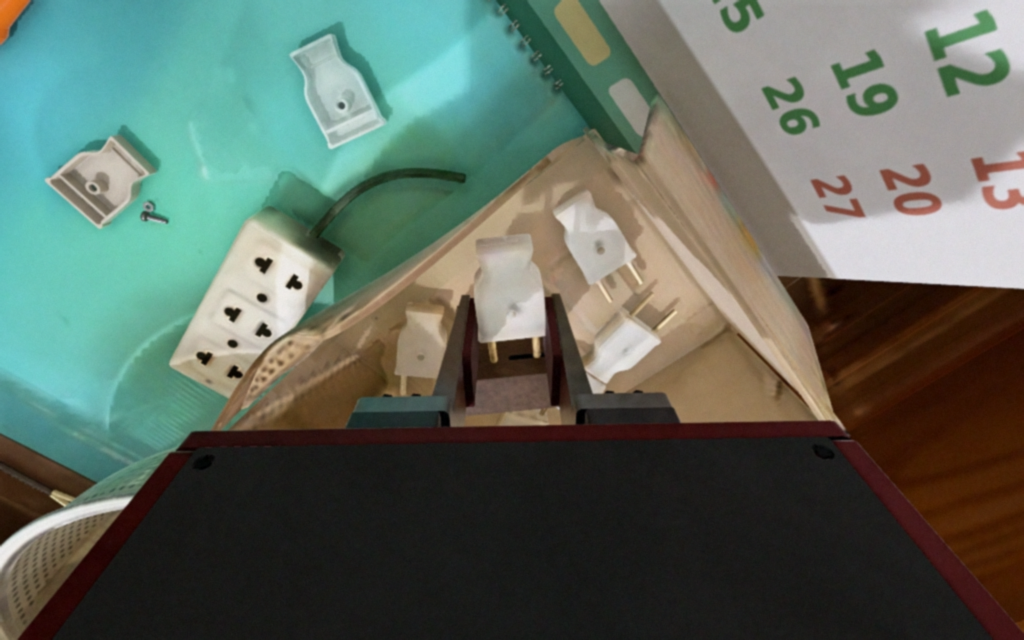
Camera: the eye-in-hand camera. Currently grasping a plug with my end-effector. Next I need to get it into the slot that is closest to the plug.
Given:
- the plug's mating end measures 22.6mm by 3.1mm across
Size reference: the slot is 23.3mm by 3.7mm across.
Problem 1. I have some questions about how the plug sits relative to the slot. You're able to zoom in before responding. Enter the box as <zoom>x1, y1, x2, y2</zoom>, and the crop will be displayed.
<zoom>450, 190, 660, 400</zoom>
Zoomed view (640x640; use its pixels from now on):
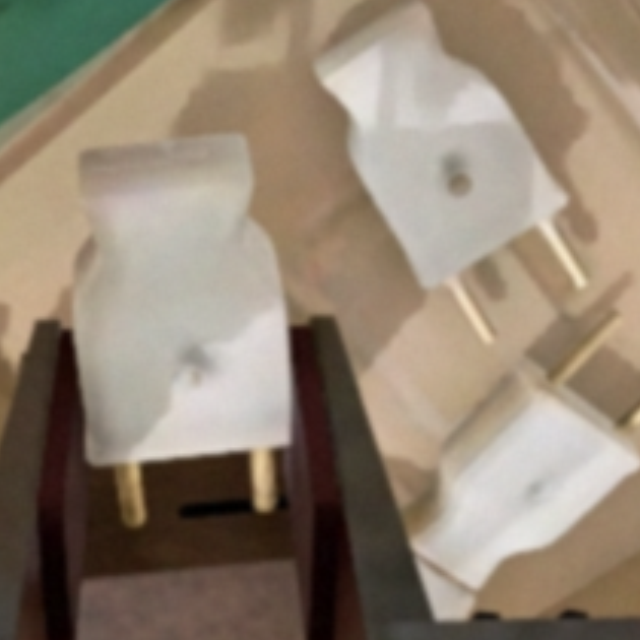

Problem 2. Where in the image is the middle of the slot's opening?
(254, 504)

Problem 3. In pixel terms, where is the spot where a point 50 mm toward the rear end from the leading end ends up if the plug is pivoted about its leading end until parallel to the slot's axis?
(168, 190)

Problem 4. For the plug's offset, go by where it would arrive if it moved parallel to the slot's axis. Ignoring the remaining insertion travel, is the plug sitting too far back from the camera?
No.

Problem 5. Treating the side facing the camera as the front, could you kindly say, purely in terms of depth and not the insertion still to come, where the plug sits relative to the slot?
In front of it

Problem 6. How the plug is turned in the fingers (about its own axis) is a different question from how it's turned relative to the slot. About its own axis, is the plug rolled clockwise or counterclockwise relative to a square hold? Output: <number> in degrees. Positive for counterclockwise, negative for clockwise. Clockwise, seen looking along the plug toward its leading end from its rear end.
3.1

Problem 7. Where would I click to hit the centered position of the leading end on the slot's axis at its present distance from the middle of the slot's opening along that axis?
(253, 495)

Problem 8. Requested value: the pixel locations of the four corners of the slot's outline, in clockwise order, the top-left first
(176, 505), (330, 490), (333, 504), (177, 518)

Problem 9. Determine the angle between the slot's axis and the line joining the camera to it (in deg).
57.5°

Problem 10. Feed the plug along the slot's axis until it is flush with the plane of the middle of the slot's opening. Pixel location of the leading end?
(200, 522)

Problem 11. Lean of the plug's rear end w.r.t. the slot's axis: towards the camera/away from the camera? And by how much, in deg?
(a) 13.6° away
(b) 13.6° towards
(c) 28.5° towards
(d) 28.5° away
b

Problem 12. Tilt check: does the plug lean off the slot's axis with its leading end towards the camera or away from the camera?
Away

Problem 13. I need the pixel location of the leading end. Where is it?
(199, 513)

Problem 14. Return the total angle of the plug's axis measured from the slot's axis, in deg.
13.6°
